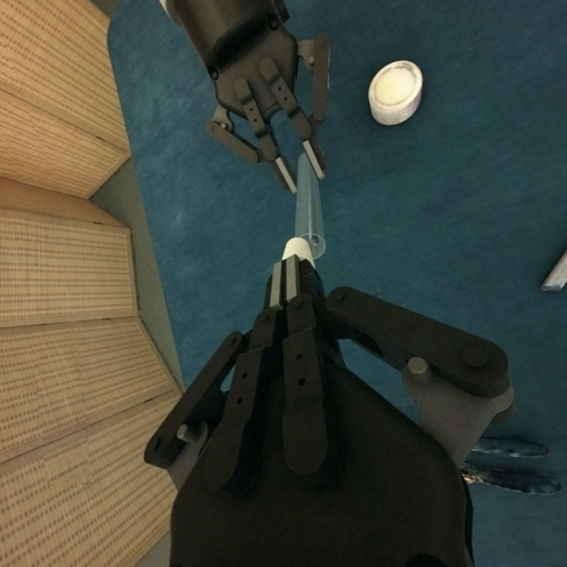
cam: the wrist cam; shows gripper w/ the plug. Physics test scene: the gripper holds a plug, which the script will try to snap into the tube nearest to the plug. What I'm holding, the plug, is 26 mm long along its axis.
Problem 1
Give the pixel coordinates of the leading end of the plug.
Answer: (297, 246)

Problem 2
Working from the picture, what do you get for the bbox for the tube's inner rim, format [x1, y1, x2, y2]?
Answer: [296, 235, 323, 258]

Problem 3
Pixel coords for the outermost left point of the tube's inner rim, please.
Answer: (296, 247)

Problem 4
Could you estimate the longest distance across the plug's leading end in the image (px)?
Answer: 23 px

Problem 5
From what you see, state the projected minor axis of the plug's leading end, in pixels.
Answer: 20 px

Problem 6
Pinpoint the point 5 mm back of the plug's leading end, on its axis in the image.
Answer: (297, 251)

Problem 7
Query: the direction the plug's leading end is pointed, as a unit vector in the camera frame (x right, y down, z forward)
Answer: [0.04, -0.64, 0.76]

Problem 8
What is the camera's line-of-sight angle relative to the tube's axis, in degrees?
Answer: 32 degrees

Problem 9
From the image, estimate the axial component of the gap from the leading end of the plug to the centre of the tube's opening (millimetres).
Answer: 2 mm

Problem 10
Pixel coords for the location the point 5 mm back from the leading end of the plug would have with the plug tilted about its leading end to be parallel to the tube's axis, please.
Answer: (297, 251)

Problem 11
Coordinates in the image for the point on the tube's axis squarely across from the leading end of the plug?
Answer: (310, 248)

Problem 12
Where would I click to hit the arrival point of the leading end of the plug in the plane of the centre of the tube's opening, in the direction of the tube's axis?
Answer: (297, 245)

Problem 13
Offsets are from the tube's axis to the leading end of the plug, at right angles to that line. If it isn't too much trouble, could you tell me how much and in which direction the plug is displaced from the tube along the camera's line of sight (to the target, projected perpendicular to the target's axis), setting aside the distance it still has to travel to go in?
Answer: 1 mm toward the camera

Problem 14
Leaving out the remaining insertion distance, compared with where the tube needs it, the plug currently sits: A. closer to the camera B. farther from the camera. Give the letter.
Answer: A

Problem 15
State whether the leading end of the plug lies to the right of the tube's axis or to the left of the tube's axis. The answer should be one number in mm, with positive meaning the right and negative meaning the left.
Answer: -8

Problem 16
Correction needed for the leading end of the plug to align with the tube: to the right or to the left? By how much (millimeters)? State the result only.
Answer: right, 8 mm

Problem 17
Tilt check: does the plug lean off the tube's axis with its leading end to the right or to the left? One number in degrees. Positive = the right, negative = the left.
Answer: -1
